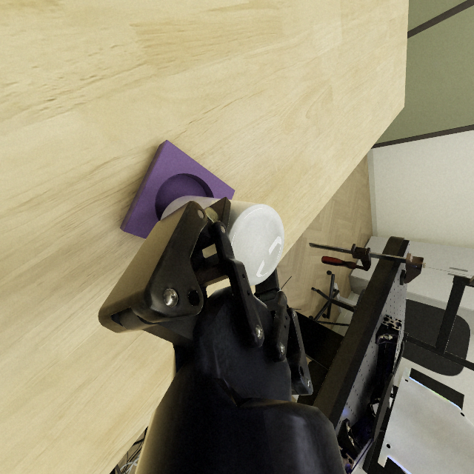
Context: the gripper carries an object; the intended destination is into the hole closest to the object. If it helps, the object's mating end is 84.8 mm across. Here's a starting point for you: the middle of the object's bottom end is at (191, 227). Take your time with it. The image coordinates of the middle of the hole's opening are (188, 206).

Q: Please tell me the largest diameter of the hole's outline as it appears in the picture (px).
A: 65 px
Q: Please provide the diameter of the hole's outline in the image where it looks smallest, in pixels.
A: 60 px
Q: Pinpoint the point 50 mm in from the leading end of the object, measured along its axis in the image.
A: (210, 232)
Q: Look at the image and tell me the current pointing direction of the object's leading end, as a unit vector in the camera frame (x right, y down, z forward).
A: [-0.64, -0.16, 0.75]
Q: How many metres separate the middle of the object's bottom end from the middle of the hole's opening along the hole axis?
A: Unclear at this size: roughly 0.0010 to 0.0280 m. A closer look would settle it.
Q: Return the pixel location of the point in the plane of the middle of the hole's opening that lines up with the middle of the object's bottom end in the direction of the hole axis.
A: (188, 226)
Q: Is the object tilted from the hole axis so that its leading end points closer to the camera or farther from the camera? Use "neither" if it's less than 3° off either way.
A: neither
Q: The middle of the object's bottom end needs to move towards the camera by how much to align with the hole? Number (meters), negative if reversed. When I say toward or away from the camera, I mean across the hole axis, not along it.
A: 0.0056
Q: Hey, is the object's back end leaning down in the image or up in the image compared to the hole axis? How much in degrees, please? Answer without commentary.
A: 0°
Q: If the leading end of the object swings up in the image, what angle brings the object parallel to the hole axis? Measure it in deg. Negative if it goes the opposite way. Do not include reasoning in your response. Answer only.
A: 0
